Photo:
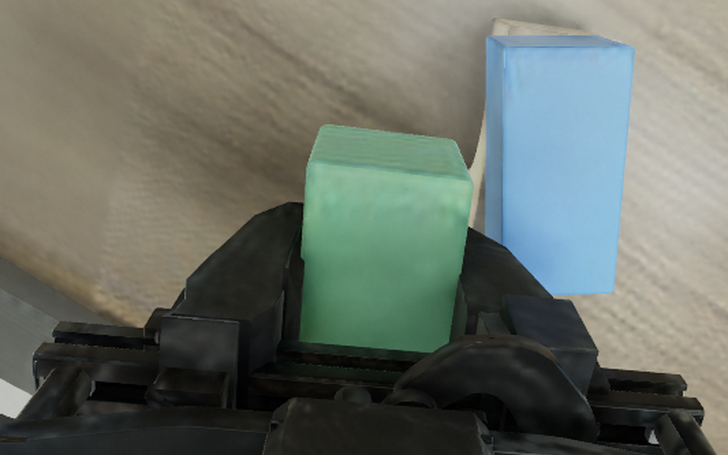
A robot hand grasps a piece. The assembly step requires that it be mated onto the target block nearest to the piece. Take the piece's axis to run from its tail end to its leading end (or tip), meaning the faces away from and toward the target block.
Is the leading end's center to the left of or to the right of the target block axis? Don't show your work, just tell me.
Left
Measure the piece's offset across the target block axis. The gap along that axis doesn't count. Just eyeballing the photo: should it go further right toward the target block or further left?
It should go further right.
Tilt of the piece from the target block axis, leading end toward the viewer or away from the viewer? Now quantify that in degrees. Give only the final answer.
Toward, 1°
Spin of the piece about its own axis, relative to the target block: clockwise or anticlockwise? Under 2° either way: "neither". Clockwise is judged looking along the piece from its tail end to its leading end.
Clockwise
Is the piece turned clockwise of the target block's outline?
Yes.
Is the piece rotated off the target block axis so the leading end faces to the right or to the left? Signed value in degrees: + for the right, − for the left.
0
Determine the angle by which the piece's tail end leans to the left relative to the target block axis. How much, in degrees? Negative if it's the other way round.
0
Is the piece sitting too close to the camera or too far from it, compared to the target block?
Too far
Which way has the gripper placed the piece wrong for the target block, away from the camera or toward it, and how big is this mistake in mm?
Away from the camera, 1.0 mm.
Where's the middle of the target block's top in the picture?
[564, 177]
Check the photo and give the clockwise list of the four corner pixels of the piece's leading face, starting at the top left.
[320, 122], [458, 136], [425, 374], [301, 364]
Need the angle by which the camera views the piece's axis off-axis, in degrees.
23°
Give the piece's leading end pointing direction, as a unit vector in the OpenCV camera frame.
[-0.02, -0.30, 0.95]
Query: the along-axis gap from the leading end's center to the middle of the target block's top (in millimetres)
5.6 mm
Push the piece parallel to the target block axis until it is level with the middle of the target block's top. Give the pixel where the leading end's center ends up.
[376, 246]
